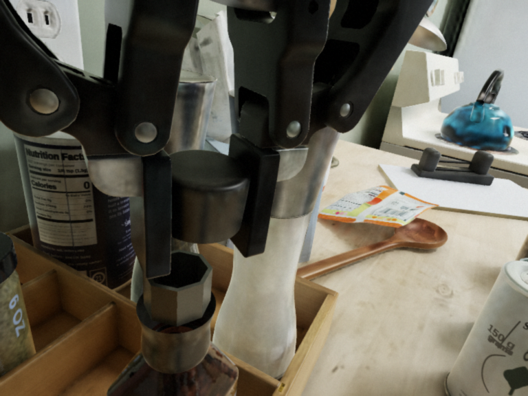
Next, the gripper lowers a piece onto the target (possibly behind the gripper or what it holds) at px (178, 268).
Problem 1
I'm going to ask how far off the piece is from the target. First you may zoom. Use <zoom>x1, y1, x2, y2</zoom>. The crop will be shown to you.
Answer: <zoom>100, 110, 330, 340</zoom>
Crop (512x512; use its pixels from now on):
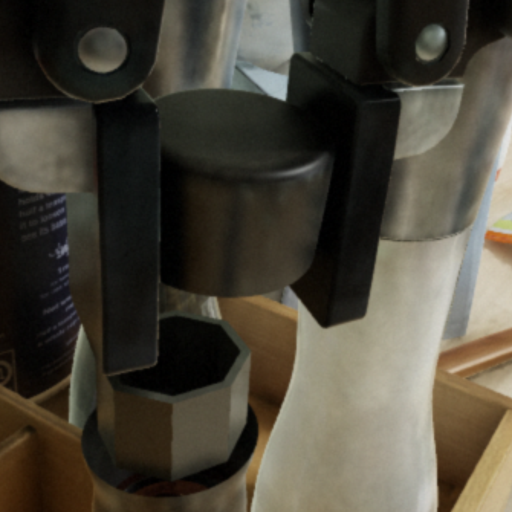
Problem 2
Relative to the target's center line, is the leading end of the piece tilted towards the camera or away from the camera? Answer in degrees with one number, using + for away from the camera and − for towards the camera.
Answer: 5
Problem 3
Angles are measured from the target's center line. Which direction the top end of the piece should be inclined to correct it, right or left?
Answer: It should be inclined to the left.
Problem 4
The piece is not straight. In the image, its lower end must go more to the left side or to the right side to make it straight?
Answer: right
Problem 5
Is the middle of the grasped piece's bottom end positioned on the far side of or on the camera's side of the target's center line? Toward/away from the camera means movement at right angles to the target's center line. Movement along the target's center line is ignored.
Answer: Far side
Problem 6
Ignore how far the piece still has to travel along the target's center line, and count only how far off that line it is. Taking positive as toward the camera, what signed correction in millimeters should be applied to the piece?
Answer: +4.3 mm
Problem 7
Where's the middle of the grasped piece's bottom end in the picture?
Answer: [223, 240]
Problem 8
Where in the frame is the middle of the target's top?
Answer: [174, 352]
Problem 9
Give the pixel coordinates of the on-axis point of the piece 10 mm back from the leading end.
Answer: [229, 180]
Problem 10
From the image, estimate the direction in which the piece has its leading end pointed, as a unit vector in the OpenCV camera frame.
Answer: [-0.17, 0.86, 0.48]
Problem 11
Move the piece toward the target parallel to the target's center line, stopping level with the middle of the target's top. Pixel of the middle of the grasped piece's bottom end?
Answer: [219, 335]
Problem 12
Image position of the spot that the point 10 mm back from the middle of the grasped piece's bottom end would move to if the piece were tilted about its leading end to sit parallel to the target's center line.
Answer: [226, 177]
